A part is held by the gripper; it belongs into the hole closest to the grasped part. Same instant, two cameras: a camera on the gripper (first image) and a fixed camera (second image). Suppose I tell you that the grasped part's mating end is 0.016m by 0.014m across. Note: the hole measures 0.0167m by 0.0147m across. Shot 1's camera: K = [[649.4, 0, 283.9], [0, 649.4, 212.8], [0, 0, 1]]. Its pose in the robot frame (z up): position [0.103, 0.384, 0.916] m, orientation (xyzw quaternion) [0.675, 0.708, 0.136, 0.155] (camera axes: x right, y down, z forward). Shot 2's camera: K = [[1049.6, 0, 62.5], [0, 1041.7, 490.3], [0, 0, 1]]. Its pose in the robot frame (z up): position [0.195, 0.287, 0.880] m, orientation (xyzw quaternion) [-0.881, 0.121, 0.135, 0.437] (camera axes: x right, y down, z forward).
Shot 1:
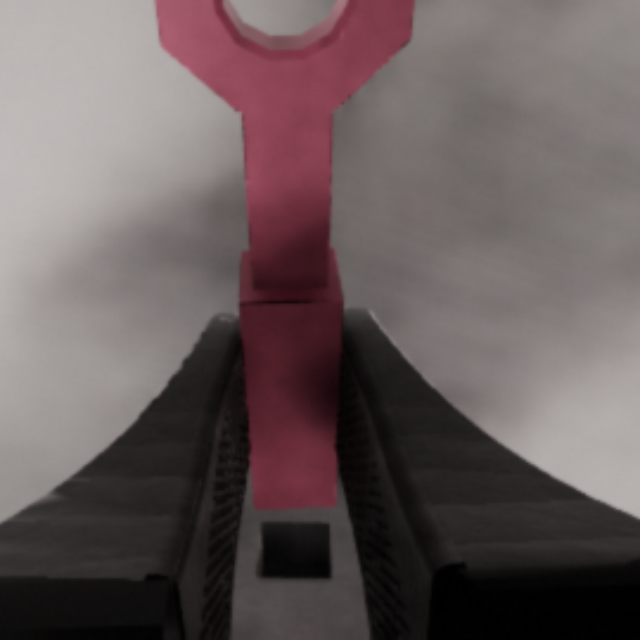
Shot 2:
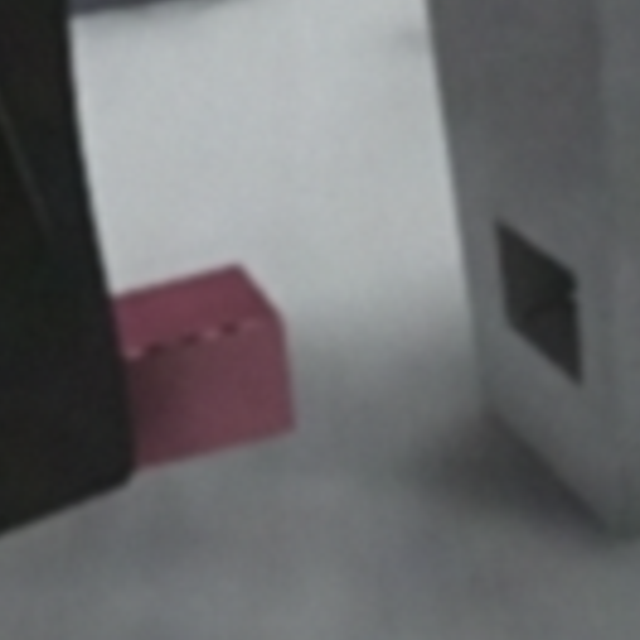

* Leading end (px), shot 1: (293, 477)
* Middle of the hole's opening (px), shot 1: (294, 549)
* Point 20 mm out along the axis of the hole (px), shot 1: (292, 484)
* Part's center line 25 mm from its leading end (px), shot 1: (291, 391)
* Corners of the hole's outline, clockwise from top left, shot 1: (260, 522), (329, 522), (331, 578), (255, 577)
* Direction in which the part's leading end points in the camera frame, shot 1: [0.02, 0.85, 0.53]
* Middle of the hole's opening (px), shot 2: (537, 301)
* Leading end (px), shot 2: (267, 344)
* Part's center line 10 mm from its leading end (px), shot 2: (179, 367)
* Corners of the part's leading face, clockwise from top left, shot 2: (240, 261), (284, 314), (297, 433), (254, 369)
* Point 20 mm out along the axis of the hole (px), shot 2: (366, 368)
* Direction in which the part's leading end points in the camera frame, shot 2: [0.97, -0.25, 0.00]
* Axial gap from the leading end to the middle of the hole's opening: 29.7 mm
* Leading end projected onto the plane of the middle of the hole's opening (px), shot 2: (529, 240)
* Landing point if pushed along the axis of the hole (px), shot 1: (296, 578)
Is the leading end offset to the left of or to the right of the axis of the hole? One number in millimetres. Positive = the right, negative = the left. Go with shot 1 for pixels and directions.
+0.3
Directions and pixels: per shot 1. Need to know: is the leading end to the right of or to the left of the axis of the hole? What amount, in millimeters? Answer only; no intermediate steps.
0.3 mm right
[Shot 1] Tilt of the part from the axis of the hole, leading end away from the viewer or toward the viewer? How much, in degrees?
8.5° away
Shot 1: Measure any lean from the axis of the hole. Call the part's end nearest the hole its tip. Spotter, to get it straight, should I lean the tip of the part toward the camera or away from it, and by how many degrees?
Toward the camera, 8.5°
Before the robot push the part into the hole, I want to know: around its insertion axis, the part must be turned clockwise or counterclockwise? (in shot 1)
Clockwise
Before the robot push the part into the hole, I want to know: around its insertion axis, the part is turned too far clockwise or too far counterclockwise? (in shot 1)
Too far counterclockwise
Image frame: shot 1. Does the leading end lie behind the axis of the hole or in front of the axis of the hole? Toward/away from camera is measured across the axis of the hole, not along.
In front
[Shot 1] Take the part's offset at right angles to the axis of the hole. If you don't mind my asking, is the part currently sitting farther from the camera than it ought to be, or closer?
closer
